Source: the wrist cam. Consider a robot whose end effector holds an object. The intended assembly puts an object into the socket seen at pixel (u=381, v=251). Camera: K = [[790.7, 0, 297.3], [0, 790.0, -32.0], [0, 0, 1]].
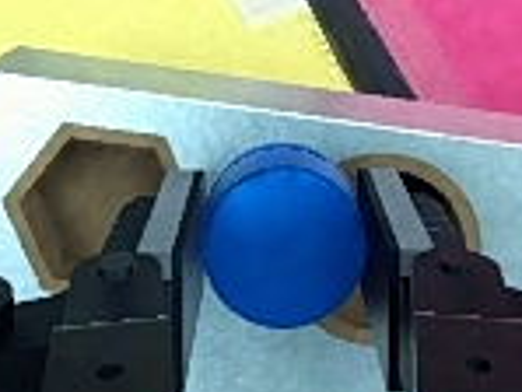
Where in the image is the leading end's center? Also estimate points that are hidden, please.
(281, 217)
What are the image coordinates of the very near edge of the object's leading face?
(270, 141)
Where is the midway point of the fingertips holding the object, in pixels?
(282, 232)
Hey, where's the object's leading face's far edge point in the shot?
(293, 292)
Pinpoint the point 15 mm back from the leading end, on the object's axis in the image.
(283, 245)
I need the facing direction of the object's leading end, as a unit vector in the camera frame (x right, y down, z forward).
[-0.03, -0.02, 1.00]
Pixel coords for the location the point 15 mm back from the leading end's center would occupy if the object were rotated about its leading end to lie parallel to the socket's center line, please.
(281, 252)
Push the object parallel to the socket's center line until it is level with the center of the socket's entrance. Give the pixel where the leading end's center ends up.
(281, 207)
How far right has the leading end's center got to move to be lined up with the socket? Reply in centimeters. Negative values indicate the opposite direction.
1.87
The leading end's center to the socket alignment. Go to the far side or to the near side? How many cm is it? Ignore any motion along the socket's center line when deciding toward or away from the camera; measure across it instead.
Far side, 1.23 cm
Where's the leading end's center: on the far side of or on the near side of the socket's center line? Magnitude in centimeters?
Near side, 1.23 cm
